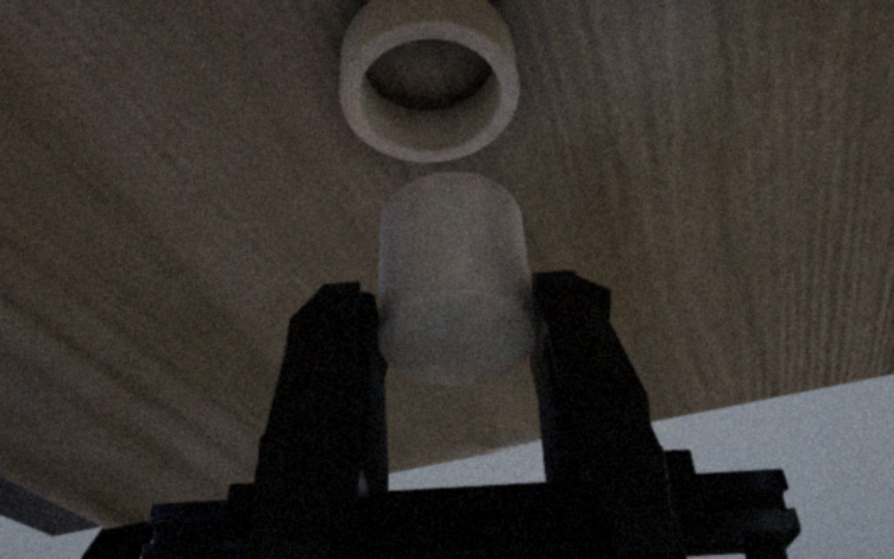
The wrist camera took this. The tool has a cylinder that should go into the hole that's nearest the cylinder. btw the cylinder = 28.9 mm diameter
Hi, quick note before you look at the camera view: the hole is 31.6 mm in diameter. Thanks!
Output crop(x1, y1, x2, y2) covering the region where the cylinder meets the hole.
crop(220, 0, 770, 550)
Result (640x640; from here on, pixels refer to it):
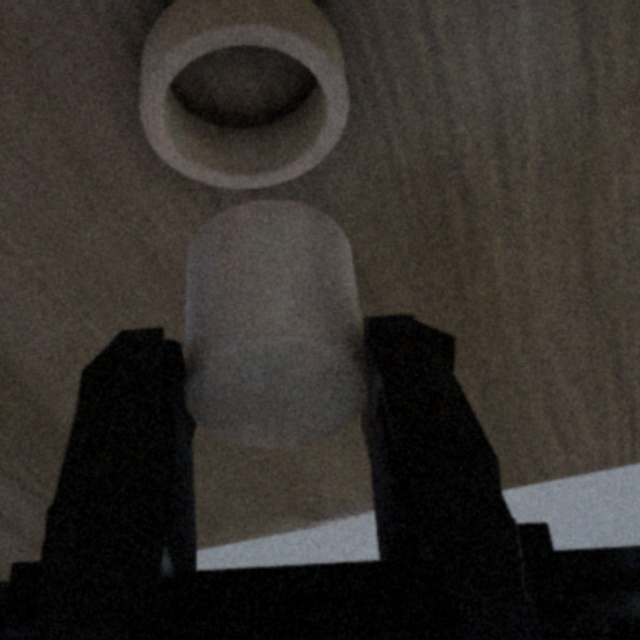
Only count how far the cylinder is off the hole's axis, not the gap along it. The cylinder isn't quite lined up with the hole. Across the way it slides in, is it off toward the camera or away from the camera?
away
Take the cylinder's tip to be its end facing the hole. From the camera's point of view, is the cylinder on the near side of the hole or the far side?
The far side.
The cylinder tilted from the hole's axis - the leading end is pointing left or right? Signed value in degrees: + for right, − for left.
0
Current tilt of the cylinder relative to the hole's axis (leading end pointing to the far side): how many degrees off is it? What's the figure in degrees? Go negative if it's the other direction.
+4
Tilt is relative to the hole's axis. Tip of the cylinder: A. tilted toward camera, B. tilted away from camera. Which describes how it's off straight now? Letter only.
B
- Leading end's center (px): (269, 260)
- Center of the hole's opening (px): (244, 115)
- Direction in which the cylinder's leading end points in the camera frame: [-0.04, -0.75, 0.66]
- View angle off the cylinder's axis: 45°
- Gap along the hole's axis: 35.2 mm
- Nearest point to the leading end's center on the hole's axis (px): (251, 249)
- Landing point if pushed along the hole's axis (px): (260, 127)
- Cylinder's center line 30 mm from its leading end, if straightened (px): (278, 405)
